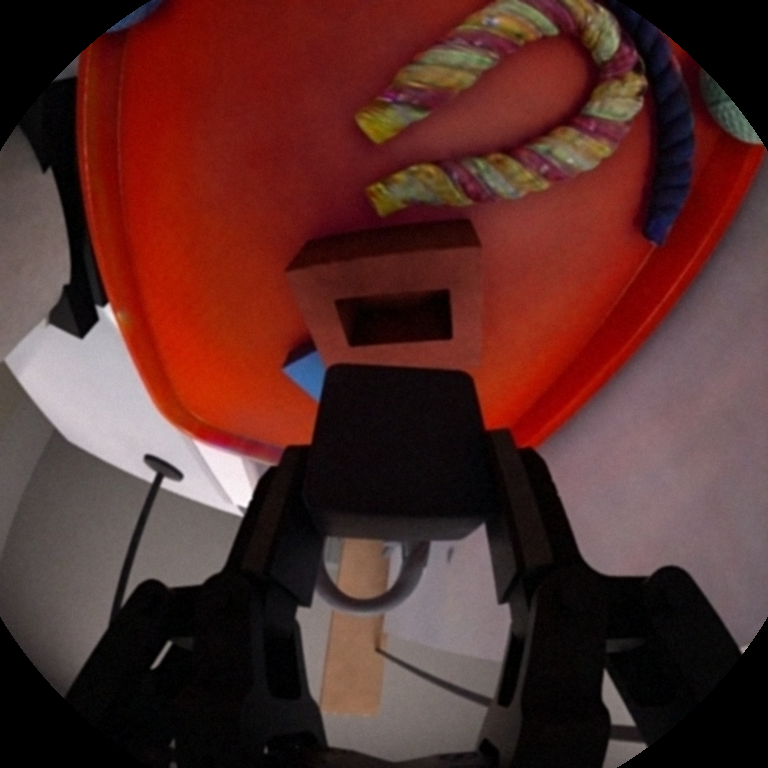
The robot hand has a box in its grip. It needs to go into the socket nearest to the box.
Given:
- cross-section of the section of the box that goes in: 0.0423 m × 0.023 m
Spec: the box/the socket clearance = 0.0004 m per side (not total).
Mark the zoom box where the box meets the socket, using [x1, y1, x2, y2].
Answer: [220, 200, 570, 550]
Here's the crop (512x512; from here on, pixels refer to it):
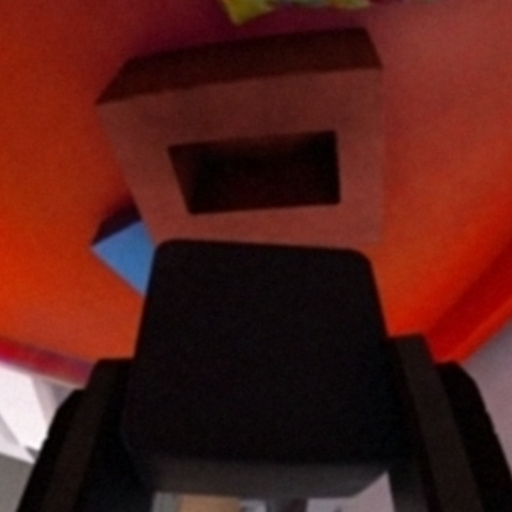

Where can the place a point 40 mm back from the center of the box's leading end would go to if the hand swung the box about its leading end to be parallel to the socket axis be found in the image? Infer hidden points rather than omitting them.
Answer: (240, 466)

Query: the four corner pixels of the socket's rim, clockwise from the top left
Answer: (165, 146), (336, 128), (341, 204), (189, 215)

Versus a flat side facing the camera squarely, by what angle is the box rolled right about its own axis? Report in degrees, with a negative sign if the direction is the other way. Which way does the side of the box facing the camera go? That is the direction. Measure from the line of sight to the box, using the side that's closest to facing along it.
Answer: 7

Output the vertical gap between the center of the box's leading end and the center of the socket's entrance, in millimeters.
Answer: 34 mm

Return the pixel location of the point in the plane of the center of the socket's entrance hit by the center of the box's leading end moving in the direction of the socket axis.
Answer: (267, 181)

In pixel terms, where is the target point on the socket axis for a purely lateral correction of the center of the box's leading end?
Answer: (244, 272)

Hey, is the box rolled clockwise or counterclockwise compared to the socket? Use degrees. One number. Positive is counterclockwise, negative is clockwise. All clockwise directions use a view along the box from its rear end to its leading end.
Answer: -15

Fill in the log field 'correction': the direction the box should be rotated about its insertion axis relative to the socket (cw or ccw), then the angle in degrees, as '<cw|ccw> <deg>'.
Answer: ccw 15

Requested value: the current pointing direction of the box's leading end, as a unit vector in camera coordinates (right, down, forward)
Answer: [0.01, -0.74, 0.68]

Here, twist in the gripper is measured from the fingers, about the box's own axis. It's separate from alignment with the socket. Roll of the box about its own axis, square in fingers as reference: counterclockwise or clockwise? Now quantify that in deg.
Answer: clockwise, 14°

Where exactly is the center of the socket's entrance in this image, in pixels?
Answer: (256, 175)

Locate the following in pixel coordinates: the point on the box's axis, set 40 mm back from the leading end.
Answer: (261, 465)

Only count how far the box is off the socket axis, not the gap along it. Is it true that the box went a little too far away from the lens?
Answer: Yes

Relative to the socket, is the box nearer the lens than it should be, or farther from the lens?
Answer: Farther
